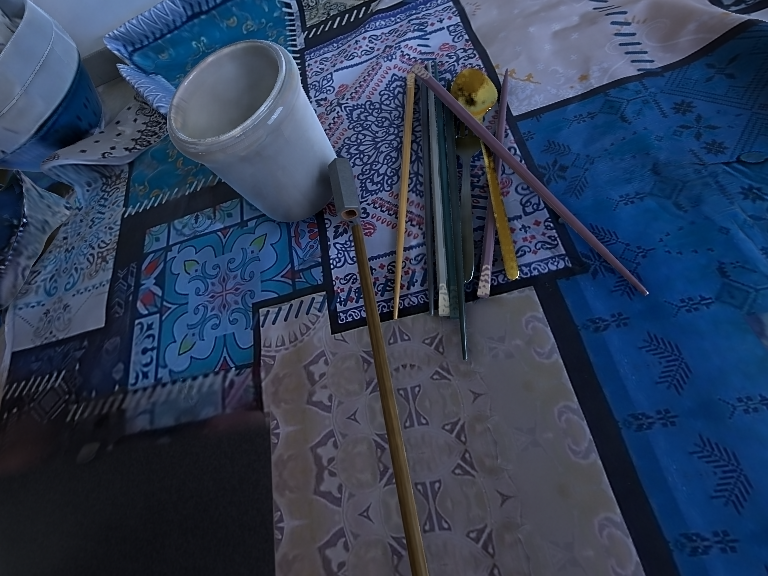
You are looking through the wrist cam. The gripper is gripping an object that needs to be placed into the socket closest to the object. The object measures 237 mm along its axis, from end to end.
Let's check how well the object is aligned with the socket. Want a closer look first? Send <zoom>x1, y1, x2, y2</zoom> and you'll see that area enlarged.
<zoom>310, 170, 410, 270</zoom>
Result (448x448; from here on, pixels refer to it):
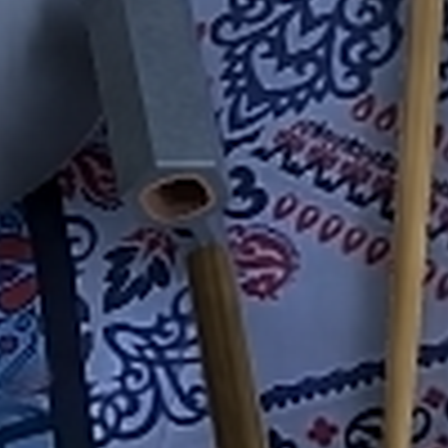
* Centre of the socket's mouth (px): (177, 198)
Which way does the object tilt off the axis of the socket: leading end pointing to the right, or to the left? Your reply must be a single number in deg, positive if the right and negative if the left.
1
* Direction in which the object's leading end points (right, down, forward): [-0.18, -0.84, 0.52]
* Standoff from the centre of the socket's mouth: 14.3 mm
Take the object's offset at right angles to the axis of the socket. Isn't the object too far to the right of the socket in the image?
Yes
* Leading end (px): (207, 258)
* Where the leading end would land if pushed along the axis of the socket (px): (192, 182)
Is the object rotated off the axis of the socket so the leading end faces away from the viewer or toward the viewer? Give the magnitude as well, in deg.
11° away
